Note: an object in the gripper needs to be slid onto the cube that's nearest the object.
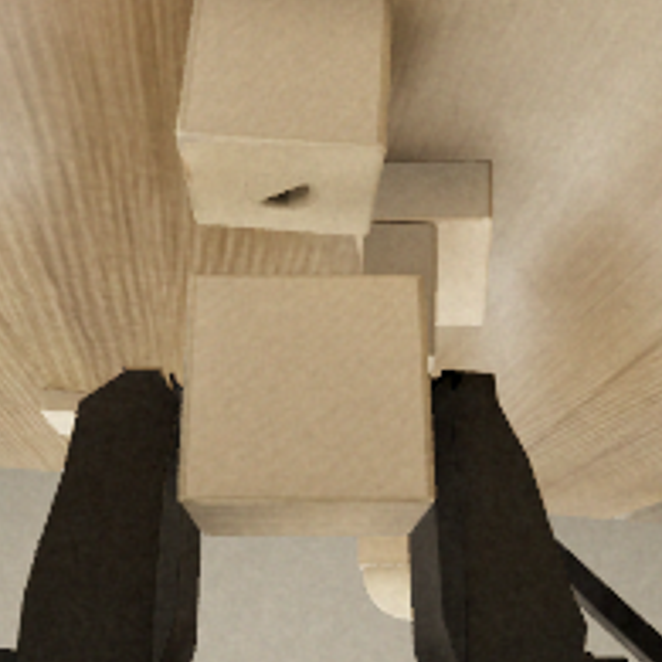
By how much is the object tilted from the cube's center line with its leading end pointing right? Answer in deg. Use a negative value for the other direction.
-4
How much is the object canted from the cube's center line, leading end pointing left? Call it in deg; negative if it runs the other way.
4
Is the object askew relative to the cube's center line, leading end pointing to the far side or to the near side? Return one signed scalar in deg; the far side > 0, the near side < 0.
1
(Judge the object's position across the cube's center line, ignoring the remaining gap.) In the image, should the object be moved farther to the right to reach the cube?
No
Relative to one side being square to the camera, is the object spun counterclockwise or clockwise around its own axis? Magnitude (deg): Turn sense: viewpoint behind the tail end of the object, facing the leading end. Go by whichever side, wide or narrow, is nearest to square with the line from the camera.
0 deg
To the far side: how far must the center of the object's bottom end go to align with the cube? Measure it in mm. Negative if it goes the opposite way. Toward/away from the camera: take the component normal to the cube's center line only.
7.8
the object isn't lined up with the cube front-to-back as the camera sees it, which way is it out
forward, toward the camera
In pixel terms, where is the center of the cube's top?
[280, 192]
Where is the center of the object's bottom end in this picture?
[307, 314]
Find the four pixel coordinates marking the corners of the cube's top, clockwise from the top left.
[173, 136], [387, 152], [369, 239], [192, 226]
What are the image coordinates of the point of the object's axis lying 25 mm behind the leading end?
[308, 486]
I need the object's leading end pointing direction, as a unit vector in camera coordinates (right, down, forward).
[0.00, -0.94, 0.35]
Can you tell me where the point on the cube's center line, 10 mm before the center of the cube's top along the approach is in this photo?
[275, 248]
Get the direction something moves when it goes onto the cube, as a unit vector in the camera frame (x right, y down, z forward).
[0.07, -0.94, 0.35]
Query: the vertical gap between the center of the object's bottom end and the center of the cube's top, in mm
23.7 mm
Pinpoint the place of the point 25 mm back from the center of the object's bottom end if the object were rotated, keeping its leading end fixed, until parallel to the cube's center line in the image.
[295, 486]
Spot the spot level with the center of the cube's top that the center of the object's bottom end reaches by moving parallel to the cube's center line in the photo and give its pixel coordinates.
[318, 171]
